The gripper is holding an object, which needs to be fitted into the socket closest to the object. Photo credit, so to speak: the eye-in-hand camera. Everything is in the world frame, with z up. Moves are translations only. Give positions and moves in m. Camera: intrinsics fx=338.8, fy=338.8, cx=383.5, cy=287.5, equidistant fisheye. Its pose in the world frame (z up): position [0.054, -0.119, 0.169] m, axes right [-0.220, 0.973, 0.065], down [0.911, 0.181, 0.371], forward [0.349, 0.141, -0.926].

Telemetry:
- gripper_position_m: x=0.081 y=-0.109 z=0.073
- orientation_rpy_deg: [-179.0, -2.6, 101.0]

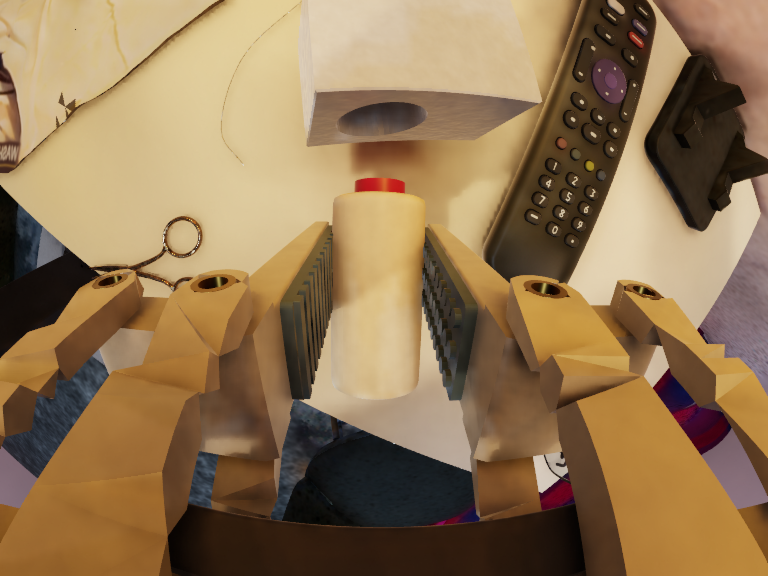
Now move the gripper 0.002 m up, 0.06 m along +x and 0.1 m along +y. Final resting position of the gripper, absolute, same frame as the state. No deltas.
x=0.141 y=-0.009 z=0.075
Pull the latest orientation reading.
[-179.0, -2.6, 101.0]
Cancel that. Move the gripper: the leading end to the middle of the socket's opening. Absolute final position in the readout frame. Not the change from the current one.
x=0.063 y=-0.112 z=0.067
